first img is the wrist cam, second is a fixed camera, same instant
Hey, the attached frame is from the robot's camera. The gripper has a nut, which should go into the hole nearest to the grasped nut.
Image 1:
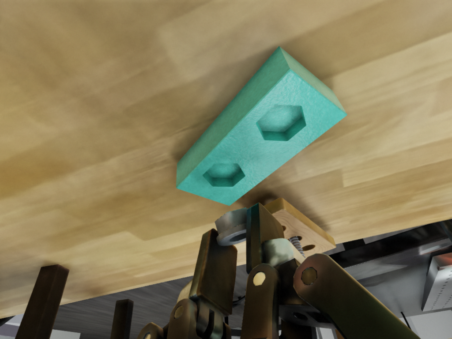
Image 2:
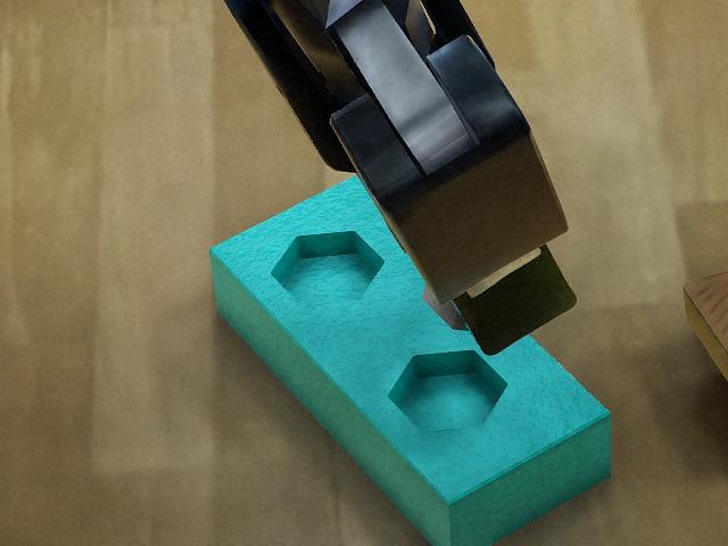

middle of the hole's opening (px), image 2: (447, 390)
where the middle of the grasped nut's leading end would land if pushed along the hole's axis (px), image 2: (477, 385)
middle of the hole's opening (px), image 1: (224, 175)
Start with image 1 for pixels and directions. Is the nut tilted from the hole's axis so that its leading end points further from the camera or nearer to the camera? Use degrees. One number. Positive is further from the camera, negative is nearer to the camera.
-11
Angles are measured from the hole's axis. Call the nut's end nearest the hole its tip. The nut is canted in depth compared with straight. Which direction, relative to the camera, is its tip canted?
Toward the camera
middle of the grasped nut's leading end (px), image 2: (473, 304)
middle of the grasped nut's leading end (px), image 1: (233, 216)
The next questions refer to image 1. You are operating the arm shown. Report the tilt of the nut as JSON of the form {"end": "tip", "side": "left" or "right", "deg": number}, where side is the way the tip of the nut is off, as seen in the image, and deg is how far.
{"end": "tip", "side": "left", "deg": 12}
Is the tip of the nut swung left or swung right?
It's swung left.
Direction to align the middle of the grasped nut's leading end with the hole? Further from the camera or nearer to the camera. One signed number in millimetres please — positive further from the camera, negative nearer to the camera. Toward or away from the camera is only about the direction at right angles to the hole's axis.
-6
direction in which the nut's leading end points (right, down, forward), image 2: [-0.17, 0.80, 0.58]
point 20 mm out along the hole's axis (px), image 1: (227, 205)
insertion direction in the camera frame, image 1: [-0.09, -0.76, 0.64]
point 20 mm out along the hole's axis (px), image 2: (443, 323)
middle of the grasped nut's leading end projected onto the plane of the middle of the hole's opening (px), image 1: (229, 181)
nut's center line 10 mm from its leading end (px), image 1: (239, 234)
